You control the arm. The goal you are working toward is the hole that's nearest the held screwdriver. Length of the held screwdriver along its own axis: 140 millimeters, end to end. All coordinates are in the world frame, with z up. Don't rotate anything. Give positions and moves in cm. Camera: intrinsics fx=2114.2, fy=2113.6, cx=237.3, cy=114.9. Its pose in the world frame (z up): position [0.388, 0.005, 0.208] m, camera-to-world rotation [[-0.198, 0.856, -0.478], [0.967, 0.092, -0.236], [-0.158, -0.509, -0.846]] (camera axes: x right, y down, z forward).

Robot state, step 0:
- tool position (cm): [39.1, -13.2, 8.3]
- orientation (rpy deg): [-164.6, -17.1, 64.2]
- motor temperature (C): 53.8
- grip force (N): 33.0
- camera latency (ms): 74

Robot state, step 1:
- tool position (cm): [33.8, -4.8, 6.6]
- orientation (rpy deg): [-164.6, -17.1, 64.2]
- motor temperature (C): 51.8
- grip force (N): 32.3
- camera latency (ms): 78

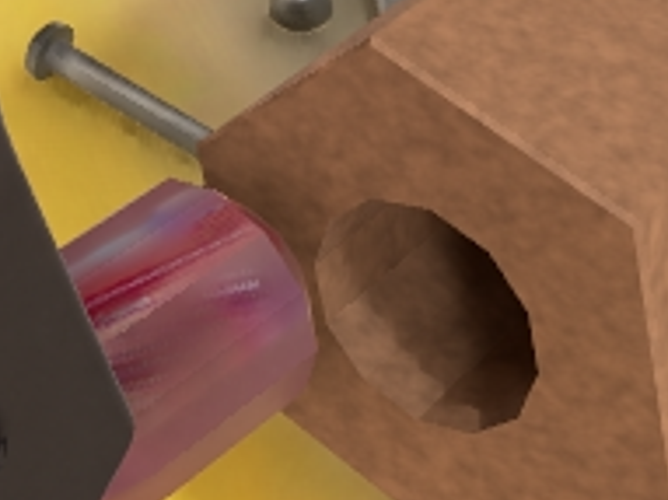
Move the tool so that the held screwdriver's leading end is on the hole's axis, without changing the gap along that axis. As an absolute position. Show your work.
Now at [33.8, -4.8, 6.6]
Move by [0.6, 1.3, 0.1]
x: 33.8 + 0.6 = 34.4
y: -4.8 + 1.3 = -3.5
z: 6.6 + 0.1 = 6.7
=> [34.4, -3.5, 6.7]

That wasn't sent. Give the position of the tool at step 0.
[39.1, -13.2, 8.3]
